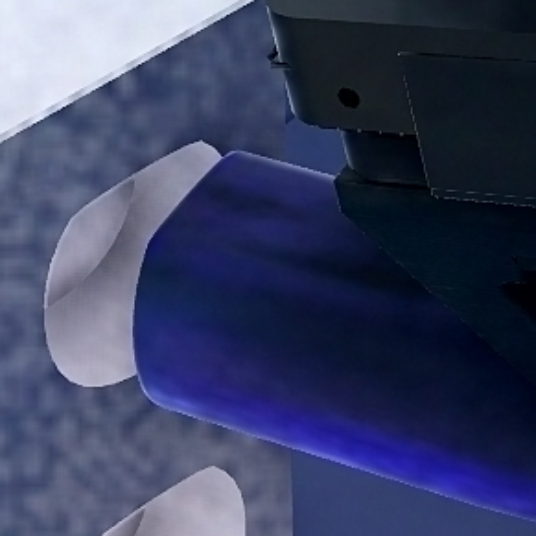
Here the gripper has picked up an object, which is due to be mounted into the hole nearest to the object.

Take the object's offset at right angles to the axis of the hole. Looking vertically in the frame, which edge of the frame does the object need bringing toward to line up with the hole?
The bottom edge
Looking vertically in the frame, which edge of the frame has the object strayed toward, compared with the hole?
The top edge
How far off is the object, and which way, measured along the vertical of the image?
2 mm toward the top
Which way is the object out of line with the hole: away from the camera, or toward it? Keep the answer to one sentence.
It is out of line away from the camera.
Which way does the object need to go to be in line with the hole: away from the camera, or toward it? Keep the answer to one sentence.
It needs to go toward the camera.
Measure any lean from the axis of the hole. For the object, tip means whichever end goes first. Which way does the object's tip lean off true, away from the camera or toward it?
Toward
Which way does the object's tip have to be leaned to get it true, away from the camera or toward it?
Away
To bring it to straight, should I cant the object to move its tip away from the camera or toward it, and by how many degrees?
Tip away from the camera, 10.9°
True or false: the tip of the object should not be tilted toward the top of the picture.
False
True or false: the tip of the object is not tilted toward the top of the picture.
True
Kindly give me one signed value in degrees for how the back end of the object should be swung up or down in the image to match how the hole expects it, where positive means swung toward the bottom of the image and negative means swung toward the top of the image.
+13.4°
